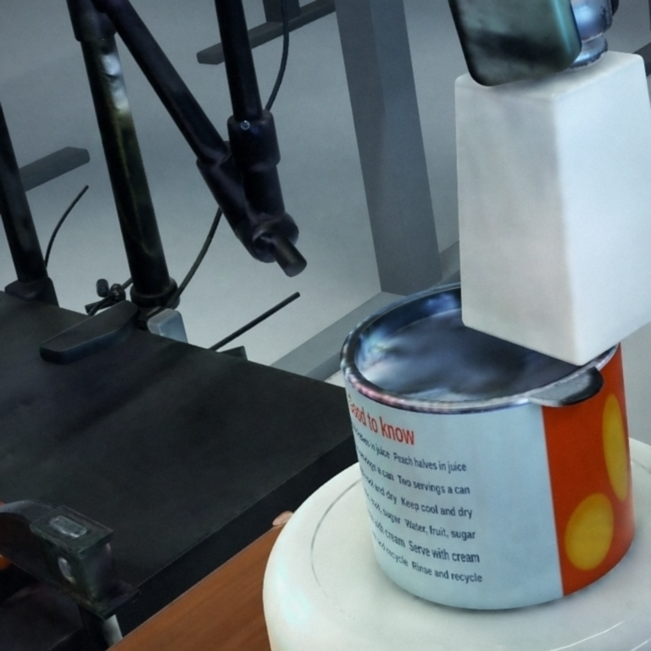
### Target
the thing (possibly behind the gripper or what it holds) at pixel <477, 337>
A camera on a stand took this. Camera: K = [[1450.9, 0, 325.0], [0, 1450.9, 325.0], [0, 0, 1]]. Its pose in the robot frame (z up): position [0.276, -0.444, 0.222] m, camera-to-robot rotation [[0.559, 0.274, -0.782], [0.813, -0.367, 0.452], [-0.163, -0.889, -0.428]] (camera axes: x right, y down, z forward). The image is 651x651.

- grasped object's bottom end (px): (570, 315)
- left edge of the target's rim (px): (353, 351)
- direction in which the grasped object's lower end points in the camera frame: [0.14, 0.88, 0.44]
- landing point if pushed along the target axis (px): (573, 339)
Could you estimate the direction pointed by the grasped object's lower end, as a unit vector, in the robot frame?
[-0.03, -0.01, -1.00]
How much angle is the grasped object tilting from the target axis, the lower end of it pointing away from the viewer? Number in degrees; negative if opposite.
1
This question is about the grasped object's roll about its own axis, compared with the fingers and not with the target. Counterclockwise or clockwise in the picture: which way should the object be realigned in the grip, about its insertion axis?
counterclockwise
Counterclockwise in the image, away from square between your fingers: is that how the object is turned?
No
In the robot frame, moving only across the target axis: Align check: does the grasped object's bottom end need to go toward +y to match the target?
no
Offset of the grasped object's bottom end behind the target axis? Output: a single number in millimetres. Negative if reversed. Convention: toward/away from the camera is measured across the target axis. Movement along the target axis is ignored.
-6.6
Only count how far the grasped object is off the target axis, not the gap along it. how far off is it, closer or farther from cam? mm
closer, 6.6 mm
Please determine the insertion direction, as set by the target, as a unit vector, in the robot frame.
[0.00, 0.00, -1.00]
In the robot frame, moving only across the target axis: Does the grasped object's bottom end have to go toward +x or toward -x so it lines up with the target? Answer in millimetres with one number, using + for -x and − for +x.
18.5
